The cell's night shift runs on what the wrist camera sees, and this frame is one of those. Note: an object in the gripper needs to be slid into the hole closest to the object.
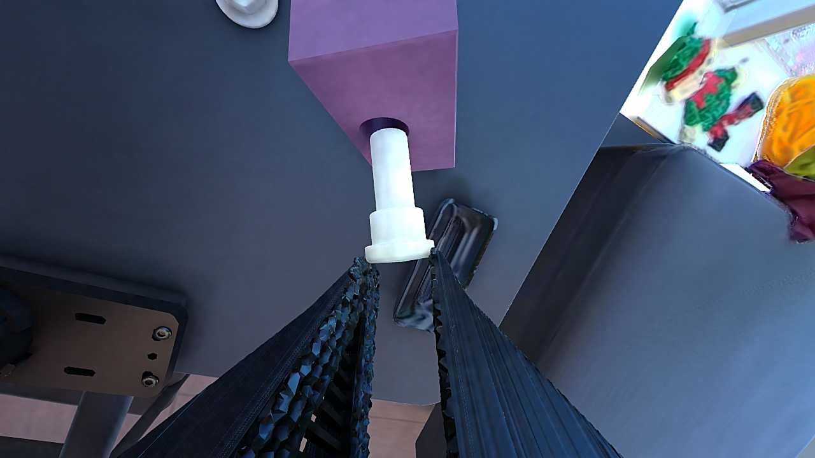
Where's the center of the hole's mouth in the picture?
(384, 132)

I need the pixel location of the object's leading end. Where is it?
(388, 136)

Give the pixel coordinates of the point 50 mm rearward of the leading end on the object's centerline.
(400, 258)

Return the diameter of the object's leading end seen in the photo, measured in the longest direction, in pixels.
37 px

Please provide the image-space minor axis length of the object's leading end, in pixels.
18 px

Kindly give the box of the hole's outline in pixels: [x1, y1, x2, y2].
[358, 117, 409, 144]

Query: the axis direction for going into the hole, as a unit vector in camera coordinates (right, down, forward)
[-0.03, -0.99, 0.15]

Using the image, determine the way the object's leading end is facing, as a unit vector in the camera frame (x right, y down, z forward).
[-0.11, -0.99, 0.12]

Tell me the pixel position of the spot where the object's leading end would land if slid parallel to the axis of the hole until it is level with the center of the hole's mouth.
(388, 129)

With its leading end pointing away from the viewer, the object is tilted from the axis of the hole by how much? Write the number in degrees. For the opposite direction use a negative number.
-2

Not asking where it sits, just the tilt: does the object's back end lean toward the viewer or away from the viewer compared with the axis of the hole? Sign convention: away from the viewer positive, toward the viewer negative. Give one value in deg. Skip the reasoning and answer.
+2

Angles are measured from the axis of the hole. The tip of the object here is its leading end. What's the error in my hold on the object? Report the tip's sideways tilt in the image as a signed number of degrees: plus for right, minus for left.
-5°

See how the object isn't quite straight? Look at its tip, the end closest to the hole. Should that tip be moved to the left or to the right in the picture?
Right

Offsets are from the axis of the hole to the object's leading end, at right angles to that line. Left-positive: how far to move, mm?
2 mm

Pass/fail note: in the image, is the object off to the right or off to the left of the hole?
Off to the right

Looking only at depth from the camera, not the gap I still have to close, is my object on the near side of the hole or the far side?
It's on the near side.

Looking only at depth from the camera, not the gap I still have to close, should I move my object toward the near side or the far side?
Toward the far side.

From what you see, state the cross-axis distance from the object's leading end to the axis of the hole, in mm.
3 mm
